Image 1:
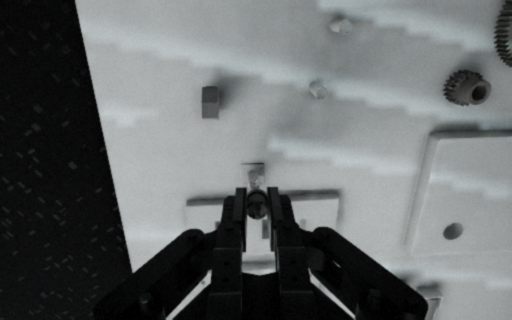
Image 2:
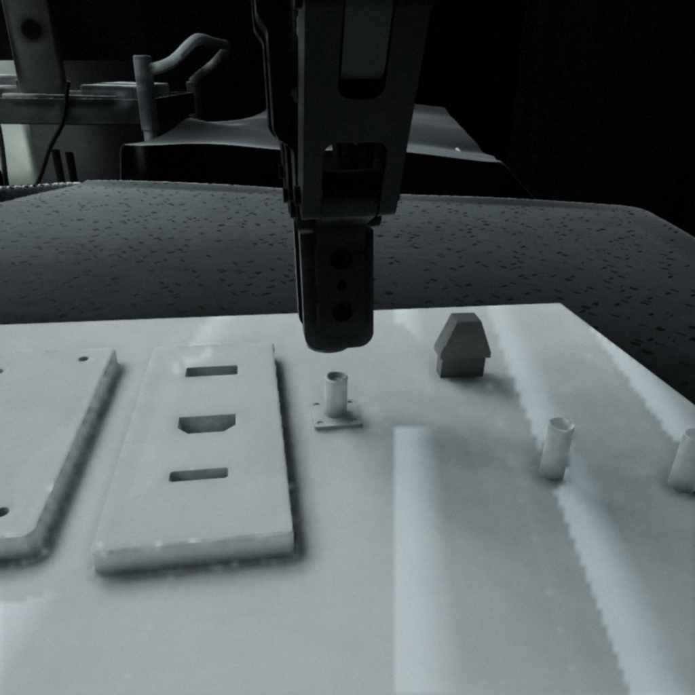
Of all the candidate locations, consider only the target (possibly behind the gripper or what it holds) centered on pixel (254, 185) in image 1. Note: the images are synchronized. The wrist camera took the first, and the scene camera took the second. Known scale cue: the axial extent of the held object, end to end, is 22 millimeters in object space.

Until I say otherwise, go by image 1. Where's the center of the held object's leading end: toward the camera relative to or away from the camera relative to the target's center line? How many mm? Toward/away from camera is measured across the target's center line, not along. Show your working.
Image 1: leading end at (256, 198), target at (254, 185)
Image 2: leading end at (328, 345), target at (336, 376)
Let g be the gap along the axis, d the offset away from image 1's camera, and s the offset to the right in image 1
s ≈ 0.3 mm
In image 1 it looks 8.9 mm out along the axis: 0.49 g + 0.87 d = 8.9
In image 2 it looks 10.5 mm out along the axis: 0.88 g - 0.13 d - 0.46 s = 10.5
Solving: g = 12.6 mm, d = 3.2 mm
Final answer: away, 3.2 mm
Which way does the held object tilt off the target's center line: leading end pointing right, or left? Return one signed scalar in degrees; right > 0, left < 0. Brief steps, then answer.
Leading end at (256, 198)
20 mm back along its center line: (257, 215)
If it were straight, that would be at (259, 215)
The difference has a component of 2.3 px left
At about 1.64 px/mm, that's 2.3 / 1.64 = 1.4 mm
Its rear end leans asin(1.4 / 20) = 4° that way, so its leading end points right
Final answer: 4
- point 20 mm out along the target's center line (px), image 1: (256, 200)
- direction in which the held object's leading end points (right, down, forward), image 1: [-0.01, -0.42, 0.91]
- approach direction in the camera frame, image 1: [-0.08, -0.42, 0.91]
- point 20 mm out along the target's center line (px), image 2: (336, 324)
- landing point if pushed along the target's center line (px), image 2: (327, 377)
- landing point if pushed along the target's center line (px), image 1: (255, 188)
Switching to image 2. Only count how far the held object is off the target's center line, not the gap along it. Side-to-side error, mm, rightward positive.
-2.9 mm
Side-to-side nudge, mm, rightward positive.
2.9 mm
